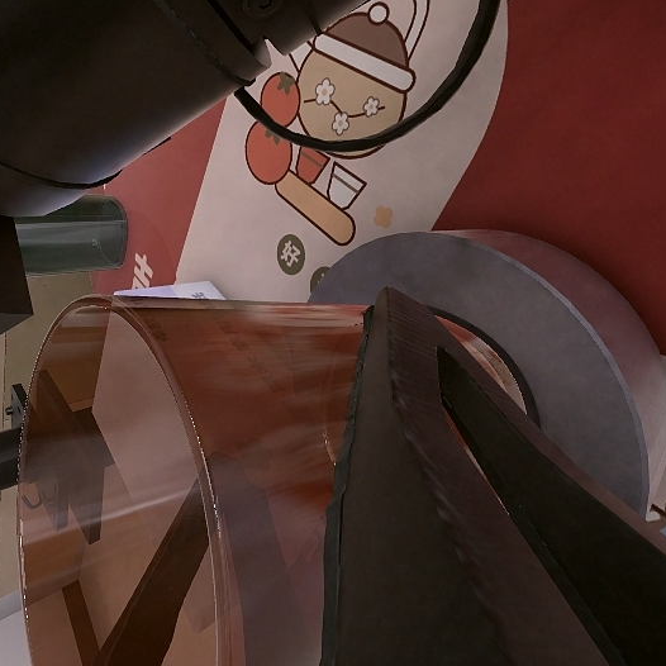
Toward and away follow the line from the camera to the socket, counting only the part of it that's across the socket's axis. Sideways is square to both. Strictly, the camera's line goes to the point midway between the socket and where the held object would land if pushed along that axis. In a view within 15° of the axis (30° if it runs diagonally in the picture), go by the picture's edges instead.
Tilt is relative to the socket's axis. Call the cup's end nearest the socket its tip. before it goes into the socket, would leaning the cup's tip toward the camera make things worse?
no
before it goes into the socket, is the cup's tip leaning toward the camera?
no
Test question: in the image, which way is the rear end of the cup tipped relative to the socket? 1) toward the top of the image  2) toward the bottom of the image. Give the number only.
1
